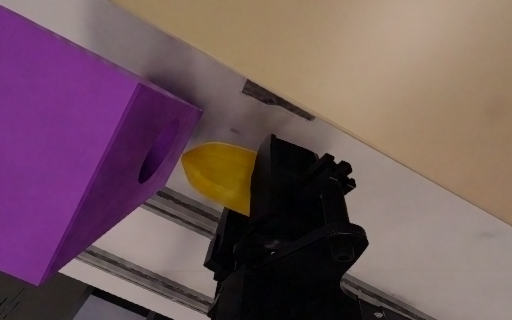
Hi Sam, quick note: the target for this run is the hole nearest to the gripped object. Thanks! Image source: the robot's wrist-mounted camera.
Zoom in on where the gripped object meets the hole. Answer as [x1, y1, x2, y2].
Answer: [100, 50, 270, 220]
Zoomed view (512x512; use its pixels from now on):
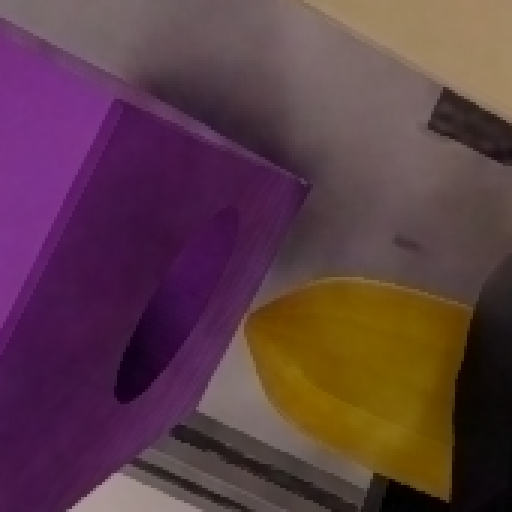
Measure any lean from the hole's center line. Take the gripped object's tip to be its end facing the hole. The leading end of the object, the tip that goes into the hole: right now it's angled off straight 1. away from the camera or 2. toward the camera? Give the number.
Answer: 2
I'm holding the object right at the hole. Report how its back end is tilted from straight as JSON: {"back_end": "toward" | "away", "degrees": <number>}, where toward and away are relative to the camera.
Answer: {"back_end": "away", "degrees": 10}
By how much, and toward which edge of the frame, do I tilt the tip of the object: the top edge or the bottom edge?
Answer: 7° toward the top edge
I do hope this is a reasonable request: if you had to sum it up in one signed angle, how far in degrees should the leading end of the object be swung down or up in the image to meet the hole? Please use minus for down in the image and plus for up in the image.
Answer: +7°
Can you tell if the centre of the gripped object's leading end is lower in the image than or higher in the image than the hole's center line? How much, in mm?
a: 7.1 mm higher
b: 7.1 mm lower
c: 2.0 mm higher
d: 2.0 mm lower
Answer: c
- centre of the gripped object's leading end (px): (245, 321)
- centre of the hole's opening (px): (182, 303)
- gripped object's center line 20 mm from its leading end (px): (365, 366)
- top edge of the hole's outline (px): (237, 208)
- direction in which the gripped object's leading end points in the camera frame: [-0.88, -0.36, -0.32]
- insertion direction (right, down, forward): [-0.87, -0.47, -0.13]
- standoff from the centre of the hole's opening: 10.2 mm
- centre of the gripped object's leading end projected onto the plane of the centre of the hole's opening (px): (184, 290)
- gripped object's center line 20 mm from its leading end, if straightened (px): (361, 382)
